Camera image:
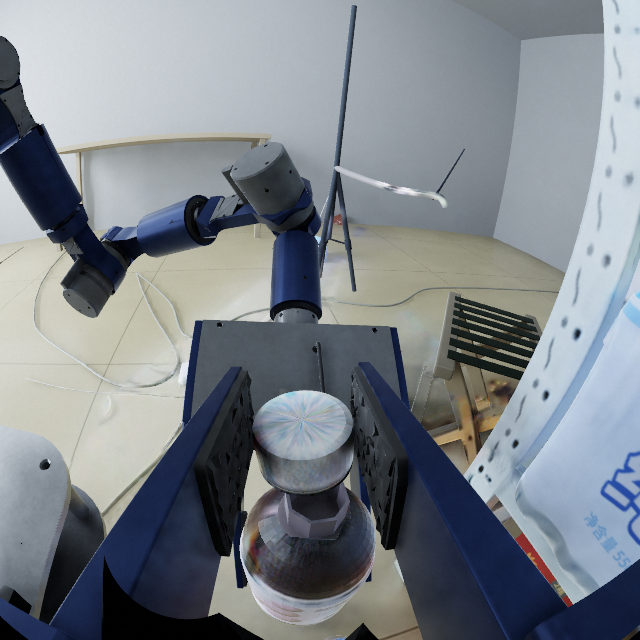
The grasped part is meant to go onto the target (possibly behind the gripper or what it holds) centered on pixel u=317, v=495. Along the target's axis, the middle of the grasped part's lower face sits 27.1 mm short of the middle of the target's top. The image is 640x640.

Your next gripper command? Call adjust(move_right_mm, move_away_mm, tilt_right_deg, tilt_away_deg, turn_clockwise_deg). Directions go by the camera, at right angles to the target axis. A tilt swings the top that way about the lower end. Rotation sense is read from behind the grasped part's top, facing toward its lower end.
adjust(6.2, 1.5, 7, -1, 0)
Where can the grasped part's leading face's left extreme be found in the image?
(259, 453)
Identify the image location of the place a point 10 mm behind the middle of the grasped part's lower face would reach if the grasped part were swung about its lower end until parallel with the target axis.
(307, 439)
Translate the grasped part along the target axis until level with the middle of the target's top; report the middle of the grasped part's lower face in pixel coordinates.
(301, 496)
